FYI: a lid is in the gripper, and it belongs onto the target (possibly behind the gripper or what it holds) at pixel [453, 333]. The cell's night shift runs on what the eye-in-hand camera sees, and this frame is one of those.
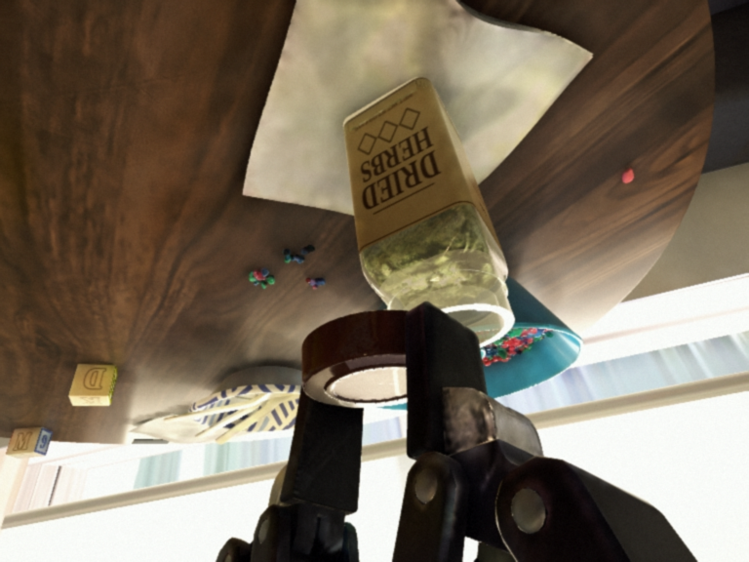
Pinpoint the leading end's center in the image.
[376, 345]
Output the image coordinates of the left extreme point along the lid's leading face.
[305, 356]
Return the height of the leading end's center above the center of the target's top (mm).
2.0 mm
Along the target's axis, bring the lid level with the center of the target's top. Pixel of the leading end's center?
[375, 339]
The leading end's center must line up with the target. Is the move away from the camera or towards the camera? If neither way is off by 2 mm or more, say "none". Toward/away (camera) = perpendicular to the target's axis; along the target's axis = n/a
Away
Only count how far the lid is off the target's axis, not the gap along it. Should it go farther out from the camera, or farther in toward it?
Farther out from the camera, 6.2 mm.
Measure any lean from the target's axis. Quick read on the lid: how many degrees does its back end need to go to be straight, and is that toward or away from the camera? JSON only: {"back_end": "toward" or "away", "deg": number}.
{"back_end": "away", "deg": 2}
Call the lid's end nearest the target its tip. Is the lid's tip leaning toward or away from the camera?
It's leaning away from the camera.
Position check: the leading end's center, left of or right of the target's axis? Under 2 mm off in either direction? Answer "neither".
Left
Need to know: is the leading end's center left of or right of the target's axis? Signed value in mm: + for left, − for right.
24.2
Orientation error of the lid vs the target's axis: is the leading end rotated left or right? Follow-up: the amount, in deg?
Right, 1 degree
